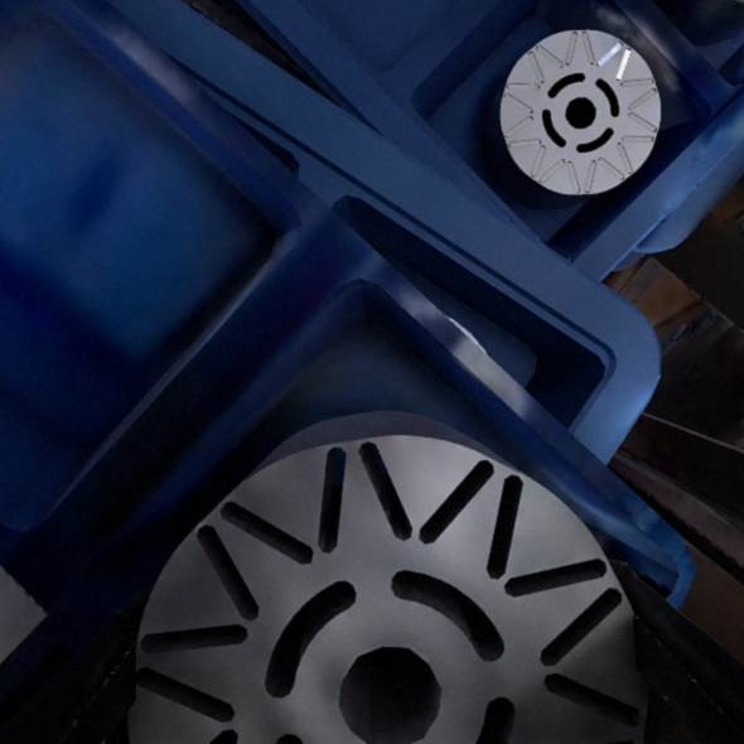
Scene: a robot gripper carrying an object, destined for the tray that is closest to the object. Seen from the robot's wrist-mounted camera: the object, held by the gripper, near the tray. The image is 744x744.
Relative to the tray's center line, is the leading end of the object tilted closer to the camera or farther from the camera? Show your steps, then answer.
If it were straight, the object would be seen about 28° from end-on
It's seen about 22° from end-on
Its tail end leans 28 - 22 = 6° closer to the camera, so its leading end points farther from the camera
Answer: Farther

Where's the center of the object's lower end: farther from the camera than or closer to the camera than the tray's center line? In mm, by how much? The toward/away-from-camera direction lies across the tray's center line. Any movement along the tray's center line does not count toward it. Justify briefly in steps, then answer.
Leading end at [381, 582], tray at [383, 578]
Gap along the axis ≈ 10.2 mm
Pushed straight in, it lands at [379, 560]
Its miss has a component of 17.7 px closer to the camera
Scale that way ≈ 4.09 px/mm
Offset = 17.7 / 4.09 = 4.3 mm
Answer: 4.3 mm closer

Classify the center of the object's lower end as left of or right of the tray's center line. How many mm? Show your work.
Leading end at [381, 582], tray at [383, 578]
Gap along the axis ≈ 10.2 mm
Pushed straight in, it lands at [379, 560]
Its miss has a component of 2.9 px left
Scale that way ≈ 4.22 px/mm
Offset = 2.9 / 4.22 = 0.7 mm
Answer: 0.7 mm left

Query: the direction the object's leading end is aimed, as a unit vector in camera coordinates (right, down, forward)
[-0.02, 0.04, 1.00]

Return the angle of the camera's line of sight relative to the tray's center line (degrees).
27

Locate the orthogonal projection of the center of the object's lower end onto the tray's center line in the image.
[385, 601]
